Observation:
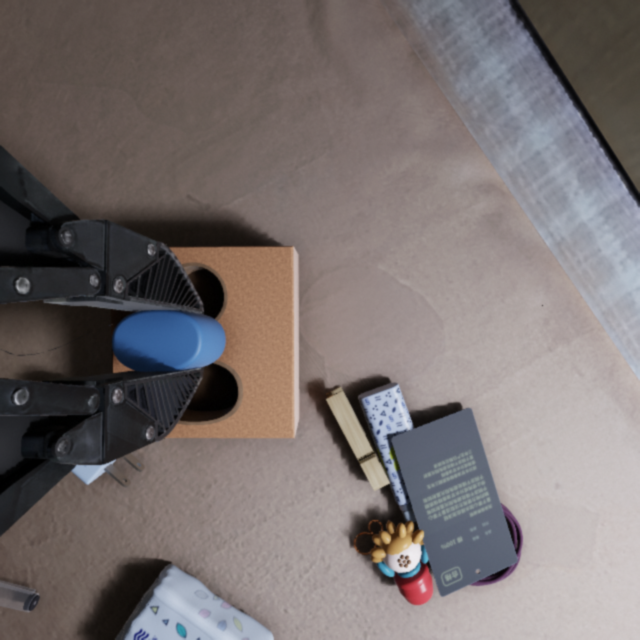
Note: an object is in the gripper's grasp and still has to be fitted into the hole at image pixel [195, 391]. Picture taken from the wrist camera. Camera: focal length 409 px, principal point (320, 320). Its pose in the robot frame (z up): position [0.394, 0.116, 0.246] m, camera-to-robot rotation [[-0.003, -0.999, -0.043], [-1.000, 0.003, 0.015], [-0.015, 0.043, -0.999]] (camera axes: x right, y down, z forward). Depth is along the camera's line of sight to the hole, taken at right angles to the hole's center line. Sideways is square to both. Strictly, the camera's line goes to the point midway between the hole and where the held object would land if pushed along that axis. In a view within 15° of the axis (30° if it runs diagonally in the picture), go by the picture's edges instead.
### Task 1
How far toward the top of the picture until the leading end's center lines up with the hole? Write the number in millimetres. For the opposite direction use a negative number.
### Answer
-25.7
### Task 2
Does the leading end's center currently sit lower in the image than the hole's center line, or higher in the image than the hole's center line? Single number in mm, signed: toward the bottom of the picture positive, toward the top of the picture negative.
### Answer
-25.7
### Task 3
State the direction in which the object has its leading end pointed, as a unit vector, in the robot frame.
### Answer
[-0.09, -0.02, -1.00]
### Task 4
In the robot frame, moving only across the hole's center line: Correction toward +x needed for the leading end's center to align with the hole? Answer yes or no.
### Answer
No
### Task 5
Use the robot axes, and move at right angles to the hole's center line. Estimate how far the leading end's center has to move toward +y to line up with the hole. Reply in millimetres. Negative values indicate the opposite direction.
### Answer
-3.1
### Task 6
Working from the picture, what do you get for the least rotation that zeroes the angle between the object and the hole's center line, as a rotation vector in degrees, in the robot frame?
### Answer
[1, -5, 0]
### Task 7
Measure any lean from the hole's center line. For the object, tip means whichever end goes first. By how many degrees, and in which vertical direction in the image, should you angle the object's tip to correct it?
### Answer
5° up
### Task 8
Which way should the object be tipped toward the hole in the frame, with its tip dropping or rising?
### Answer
rising
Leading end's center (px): (184, 340)
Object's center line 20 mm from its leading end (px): (168, 340)
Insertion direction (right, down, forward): [0.02, -0.04, 1.00]
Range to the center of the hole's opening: 22.4 cm
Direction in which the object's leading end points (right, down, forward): [0.04, 0.05, 1.00]
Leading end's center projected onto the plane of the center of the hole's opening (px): (188, 339)
